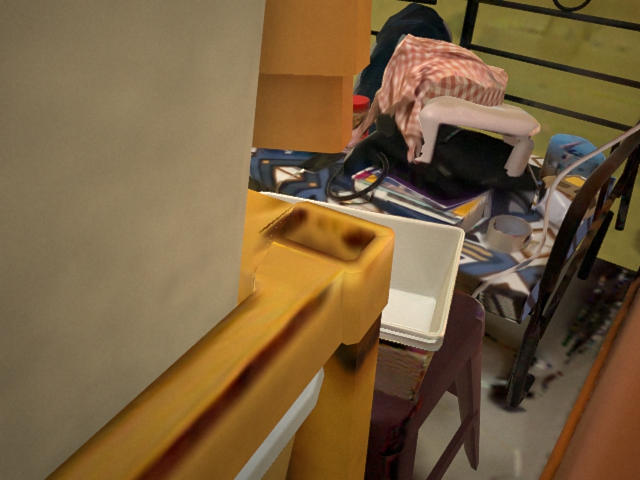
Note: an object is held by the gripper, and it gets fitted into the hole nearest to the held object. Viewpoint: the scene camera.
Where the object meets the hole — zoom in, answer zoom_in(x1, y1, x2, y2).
zoom_in(110, 10, 500, 400)
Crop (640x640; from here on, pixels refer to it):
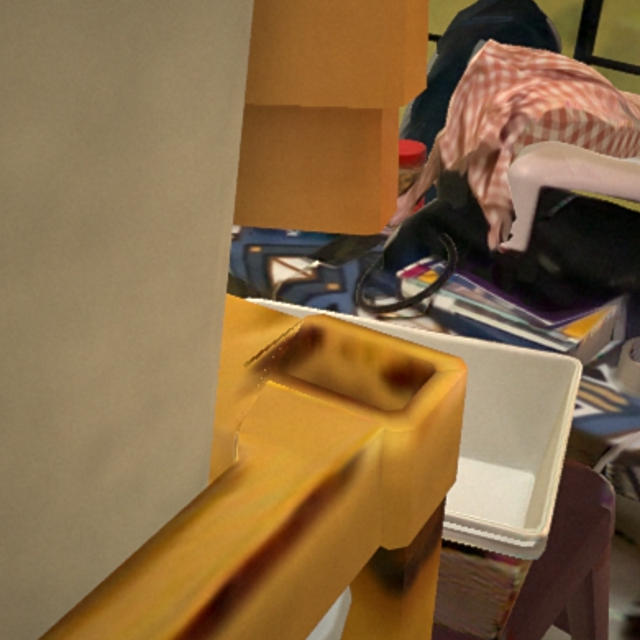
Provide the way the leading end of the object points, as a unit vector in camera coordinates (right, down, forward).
[0.01, 0.88, 0.47]
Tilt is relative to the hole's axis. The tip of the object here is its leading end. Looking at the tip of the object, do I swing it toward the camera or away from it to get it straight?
Away
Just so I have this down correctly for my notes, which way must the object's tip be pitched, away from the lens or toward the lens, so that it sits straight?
Away
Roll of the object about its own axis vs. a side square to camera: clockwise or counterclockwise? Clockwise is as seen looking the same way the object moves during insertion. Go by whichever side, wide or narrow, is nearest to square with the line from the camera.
Clockwise
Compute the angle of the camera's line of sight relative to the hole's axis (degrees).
55
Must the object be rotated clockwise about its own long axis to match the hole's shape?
Yes
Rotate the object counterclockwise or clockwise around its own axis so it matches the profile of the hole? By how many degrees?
17° clockwise
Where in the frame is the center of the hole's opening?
[355, 367]
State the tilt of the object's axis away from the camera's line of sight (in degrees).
73
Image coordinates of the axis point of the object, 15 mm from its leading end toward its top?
[311, 123]
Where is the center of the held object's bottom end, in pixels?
[313, 215]
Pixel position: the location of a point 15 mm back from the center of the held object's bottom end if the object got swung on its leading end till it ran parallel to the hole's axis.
[311, 126]
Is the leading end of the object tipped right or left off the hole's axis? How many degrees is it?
0°
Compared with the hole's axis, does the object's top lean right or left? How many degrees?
0°
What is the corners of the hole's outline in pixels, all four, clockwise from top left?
[268, 367], [319, 325], [442, 366], [397, 415]
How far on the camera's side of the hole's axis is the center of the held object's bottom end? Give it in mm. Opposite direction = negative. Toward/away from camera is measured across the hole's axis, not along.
-3.9
